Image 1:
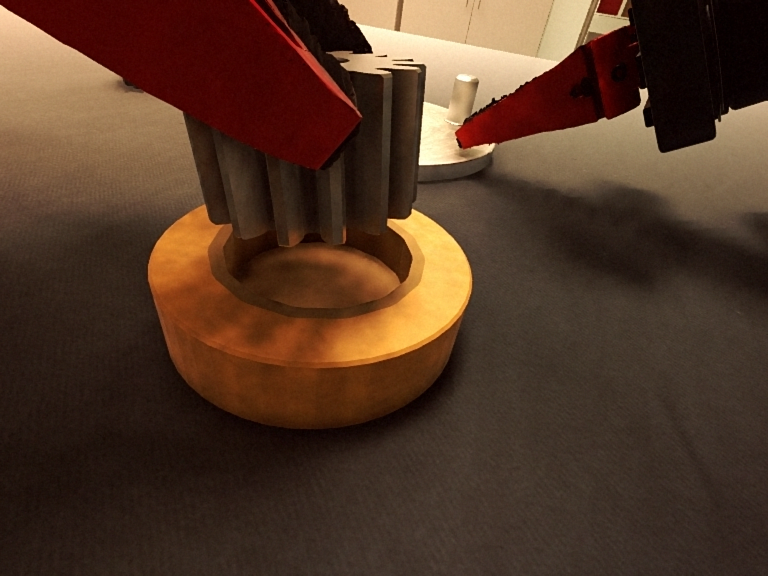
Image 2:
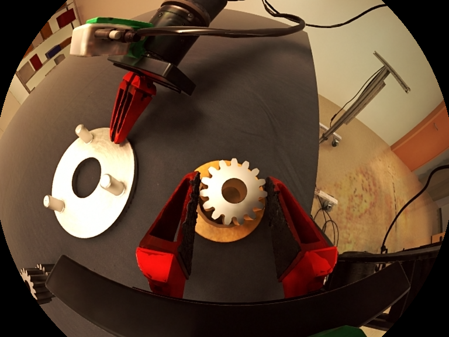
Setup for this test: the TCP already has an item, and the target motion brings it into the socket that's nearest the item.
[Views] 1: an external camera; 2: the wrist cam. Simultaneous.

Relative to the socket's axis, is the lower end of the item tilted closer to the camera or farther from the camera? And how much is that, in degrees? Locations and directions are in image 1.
3 degrees closer
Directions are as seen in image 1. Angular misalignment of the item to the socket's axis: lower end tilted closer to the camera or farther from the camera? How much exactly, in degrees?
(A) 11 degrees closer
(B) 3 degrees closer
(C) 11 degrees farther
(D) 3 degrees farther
B
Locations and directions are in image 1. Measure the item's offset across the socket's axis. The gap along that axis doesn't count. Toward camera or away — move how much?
2.9 mm away from the camera.
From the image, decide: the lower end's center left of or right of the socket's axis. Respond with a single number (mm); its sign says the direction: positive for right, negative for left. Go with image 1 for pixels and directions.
-1.9
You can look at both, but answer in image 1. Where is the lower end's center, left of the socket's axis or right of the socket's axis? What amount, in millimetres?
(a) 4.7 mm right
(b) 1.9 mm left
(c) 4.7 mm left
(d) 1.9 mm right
b
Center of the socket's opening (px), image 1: (321, 248)
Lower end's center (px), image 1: (314, 198)
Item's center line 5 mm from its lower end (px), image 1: (312, 175)
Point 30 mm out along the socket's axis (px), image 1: (326, 115)
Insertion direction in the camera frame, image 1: [-0.13, 0.79, 0.60]
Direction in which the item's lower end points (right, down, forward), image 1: [-0.03, 0.82, 0.57]
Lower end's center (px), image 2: (230, 196)
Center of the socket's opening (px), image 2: (224, 198)
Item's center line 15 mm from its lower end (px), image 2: (232, 193)
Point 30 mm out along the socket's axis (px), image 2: (229, 188)
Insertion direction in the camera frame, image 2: [-0.10, 0.41, 0.91]
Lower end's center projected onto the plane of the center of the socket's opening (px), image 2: (228, 200)
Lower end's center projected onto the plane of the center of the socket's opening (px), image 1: (313, 254)
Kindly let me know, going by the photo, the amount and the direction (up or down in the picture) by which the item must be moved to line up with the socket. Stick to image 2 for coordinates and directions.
Up, 1.6 mm
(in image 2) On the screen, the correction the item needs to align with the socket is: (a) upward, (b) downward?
(a) upward
